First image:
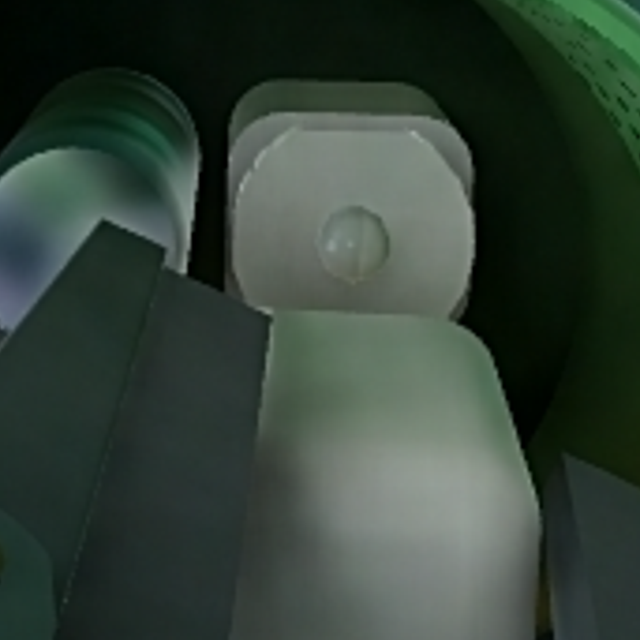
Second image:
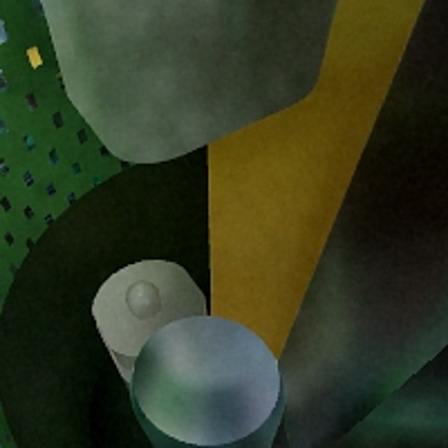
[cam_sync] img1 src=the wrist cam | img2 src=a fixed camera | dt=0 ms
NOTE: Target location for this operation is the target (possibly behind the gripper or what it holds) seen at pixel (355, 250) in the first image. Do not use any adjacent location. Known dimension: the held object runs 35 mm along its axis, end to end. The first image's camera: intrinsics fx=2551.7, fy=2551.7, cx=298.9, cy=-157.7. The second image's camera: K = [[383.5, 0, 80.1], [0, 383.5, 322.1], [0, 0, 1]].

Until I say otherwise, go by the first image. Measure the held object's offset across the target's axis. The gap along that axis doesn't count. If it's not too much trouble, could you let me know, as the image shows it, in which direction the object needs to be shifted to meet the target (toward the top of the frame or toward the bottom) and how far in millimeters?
Toward the top of the frame, 9 mm
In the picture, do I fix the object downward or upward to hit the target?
Fix it upward in the picture.
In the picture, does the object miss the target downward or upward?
It misses downward in the picture.
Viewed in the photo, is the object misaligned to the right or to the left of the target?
Left
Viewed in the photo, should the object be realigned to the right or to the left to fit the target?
Right
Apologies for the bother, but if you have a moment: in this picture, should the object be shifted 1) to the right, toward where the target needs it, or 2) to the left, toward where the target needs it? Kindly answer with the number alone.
1
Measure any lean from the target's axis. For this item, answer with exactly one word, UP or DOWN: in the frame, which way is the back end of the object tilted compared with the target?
DOWN
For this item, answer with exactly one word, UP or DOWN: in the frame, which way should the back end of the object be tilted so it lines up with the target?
UP
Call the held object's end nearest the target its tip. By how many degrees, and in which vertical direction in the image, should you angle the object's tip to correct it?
2° down
